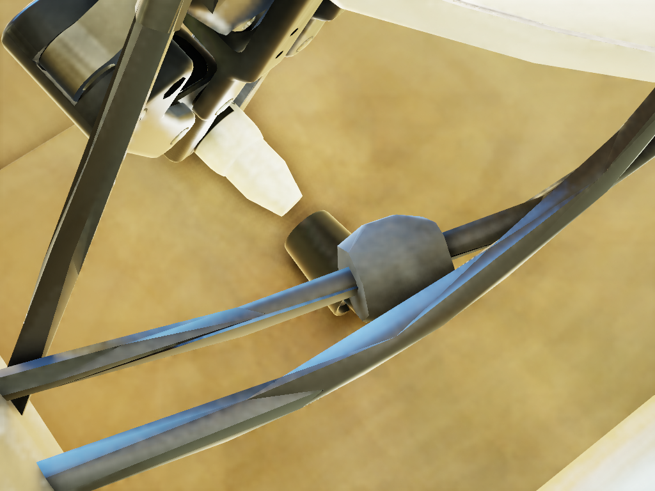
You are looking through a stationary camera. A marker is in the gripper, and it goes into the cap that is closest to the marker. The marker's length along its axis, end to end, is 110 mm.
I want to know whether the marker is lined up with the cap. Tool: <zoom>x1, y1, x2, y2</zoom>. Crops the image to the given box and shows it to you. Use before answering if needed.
<zoom>180, 130, 370, 320</zoom>
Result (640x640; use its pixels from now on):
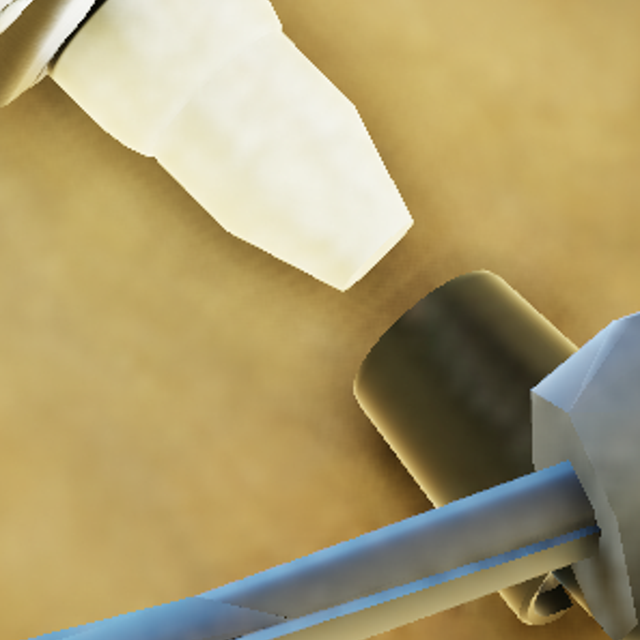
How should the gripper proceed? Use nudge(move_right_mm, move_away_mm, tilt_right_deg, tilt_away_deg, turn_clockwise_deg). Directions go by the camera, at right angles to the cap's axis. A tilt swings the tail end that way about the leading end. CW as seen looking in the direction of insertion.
nudge(-1.5, 4.4, 2, 15, 0)
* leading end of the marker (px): (377, 256)
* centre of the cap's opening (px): (426, 337)
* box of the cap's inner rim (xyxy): [356, 273, 495, 400]
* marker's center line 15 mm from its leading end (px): (247, 124)
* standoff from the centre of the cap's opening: 6.5 mm
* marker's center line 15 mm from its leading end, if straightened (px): (261, 128)
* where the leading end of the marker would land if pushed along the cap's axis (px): (428, 312)
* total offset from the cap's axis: 4.6 mm
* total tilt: 14.8 degrees
